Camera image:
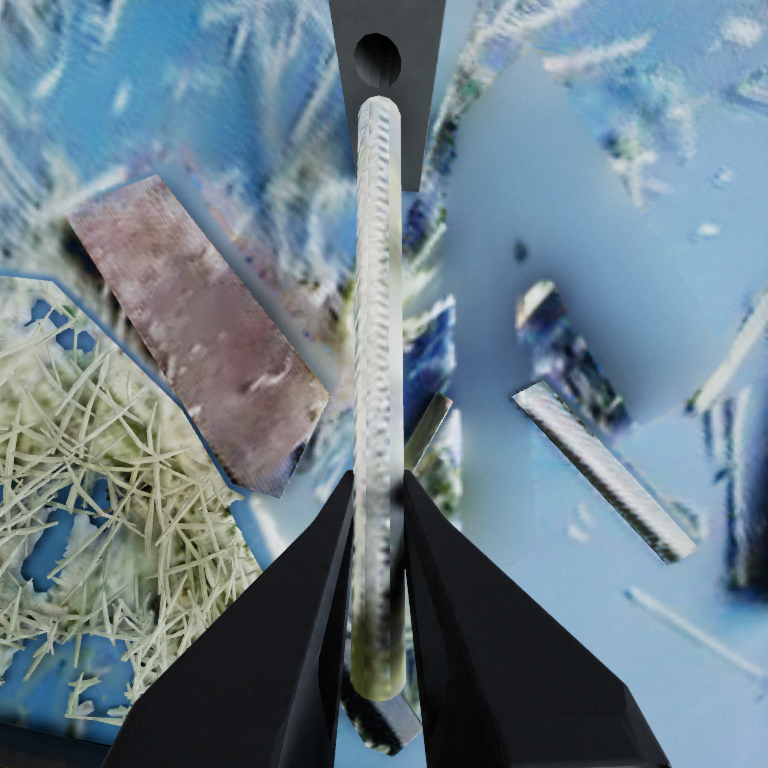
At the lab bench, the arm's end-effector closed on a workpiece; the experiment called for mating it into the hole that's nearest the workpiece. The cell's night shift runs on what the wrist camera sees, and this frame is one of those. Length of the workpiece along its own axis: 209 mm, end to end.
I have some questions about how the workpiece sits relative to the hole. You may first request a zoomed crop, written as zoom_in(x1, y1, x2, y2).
zoom_in(150, 0, 450, 300)
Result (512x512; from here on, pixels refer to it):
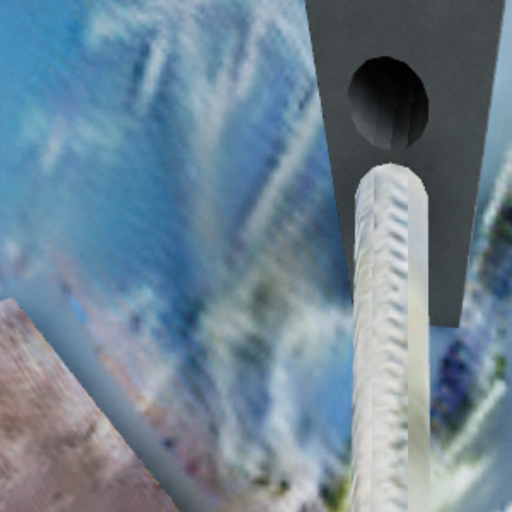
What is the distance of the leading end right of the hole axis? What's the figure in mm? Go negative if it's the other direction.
3.5
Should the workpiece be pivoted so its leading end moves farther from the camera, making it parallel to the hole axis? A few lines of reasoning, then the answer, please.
Leading end at (391, 203)
50 mm back along its center line: (390, 387)
If it were straight, that would be at (368, 399)
The difference has a component of 13.4 px closer to the camera
At about 2.28 px/mm, that's 13.4 / 2.28 = 5.9 mm
Its back end leans asin(5.9 / 50) = 7° that way, so its leading end points farther from the camera
=> No
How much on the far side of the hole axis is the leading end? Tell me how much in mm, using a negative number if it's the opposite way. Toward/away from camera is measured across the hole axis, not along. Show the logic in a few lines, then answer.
Leading end at (391, 203), hole at (388, 107)
Gap along the axis ≈ 15.3 mm
Pushed straight in, it lands at (398, 144)
Its miss has a component of 33.5 px farther from the camera
Scale that way ≈ 4.45 px/mm
Offset = 33.5 / 4.45 = 7.5 mm
=> 7.5
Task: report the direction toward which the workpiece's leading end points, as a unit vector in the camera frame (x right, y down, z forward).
[0.00, -0.99, 0.14]
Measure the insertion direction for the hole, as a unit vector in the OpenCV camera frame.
[0.11, -0.99, 0.04]
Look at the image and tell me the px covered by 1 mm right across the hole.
4.4
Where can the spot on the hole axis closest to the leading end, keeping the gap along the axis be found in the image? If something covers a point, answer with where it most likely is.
(380, 170)
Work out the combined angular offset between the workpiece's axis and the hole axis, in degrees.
9°
